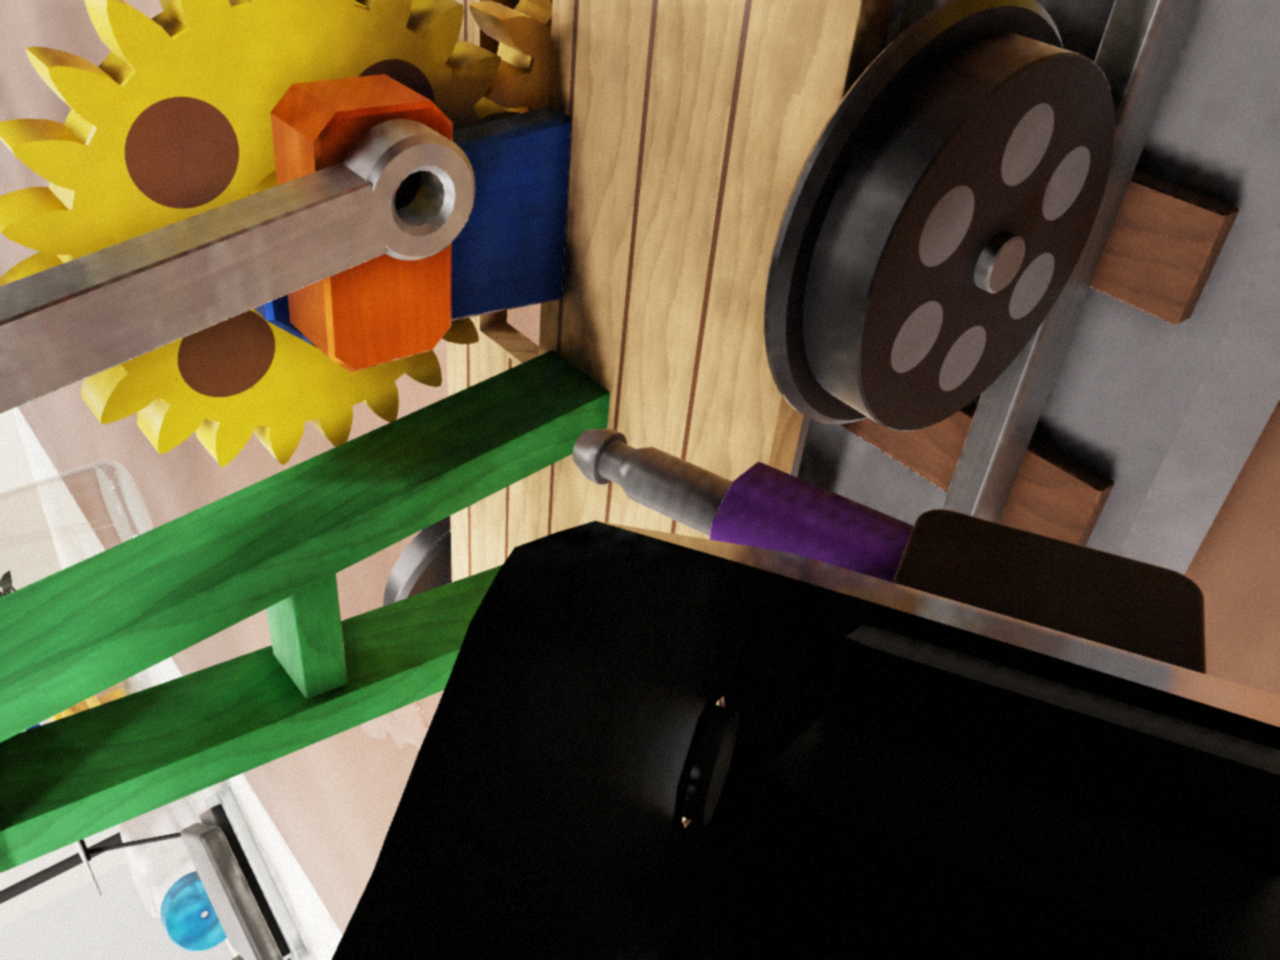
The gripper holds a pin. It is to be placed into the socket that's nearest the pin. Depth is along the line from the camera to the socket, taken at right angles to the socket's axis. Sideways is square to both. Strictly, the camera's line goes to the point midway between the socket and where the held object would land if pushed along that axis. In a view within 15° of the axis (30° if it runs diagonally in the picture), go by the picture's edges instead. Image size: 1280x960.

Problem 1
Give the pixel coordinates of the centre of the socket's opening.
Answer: (423, 201)
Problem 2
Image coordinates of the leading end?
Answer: (583, 447)
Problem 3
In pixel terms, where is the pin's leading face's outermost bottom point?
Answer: (573, 468)
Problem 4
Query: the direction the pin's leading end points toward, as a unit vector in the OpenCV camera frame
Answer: [-0.80, -0.36, 0.47]
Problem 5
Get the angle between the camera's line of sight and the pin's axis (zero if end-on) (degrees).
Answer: 58 degrees
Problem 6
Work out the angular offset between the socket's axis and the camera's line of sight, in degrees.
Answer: 37 degrees
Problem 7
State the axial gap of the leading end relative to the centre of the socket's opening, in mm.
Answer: 30.7 mm
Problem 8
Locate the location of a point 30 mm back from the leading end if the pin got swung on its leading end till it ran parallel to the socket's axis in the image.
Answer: (787, 604)
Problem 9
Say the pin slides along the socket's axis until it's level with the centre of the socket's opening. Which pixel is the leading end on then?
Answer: (430, 328)
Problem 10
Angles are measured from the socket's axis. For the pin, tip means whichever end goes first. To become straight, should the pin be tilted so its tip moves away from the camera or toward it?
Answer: It should be tilted so its tip moves away from the camera.
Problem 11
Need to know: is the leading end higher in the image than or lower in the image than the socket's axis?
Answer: lower
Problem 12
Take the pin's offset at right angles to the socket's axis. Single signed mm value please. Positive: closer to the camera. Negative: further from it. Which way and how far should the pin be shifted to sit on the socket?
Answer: 11.7
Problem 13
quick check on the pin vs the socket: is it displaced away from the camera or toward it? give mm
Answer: away from the camera, 11.7 mm
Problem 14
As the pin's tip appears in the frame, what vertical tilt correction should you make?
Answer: Tip tilted up
